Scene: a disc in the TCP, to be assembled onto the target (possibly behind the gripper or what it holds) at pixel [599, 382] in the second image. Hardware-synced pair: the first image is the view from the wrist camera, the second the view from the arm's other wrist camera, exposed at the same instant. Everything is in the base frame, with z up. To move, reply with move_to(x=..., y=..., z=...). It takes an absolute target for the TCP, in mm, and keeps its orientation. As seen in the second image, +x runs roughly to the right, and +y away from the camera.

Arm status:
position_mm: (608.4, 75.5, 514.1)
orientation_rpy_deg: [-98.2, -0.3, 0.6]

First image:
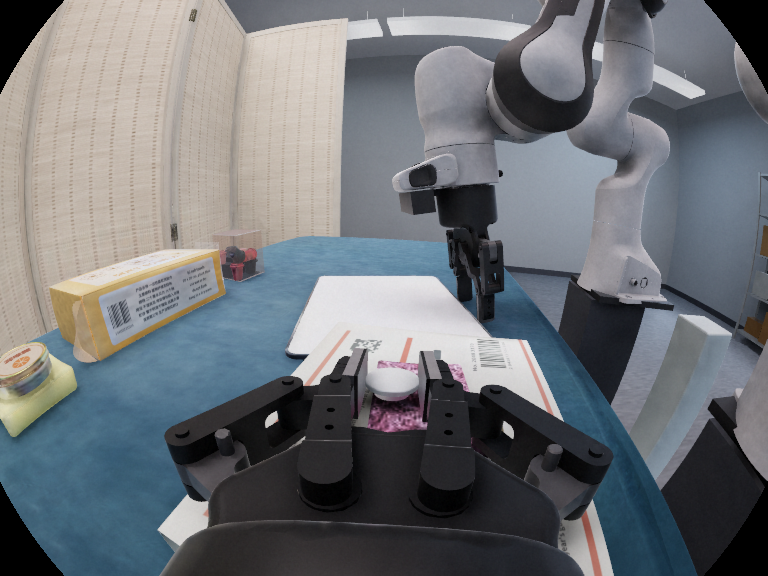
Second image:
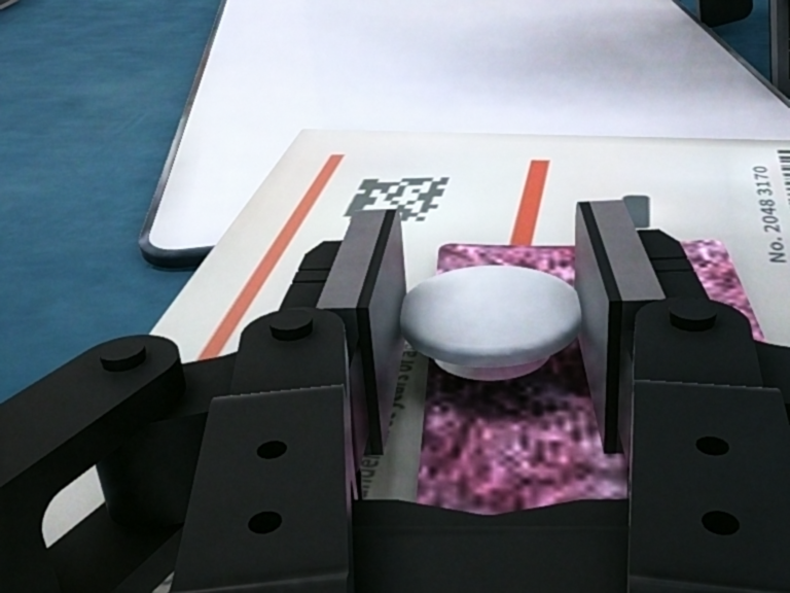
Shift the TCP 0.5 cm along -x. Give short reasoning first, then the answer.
Now at (608.4, 75.5, 514.1)
Move by (-5.0, 0.0, 0.0)
x: 608.4 - 5.0 = 603.4
y: 75.5 + 0.0 = 75.5
z: 514.1 + 0.0 = 514.1
Final answer: move_to(x=603.4, y=75.5, z=514.1)

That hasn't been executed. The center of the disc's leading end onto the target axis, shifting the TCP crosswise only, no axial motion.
move_to(x=625.3, y=70.9, z=514.1)
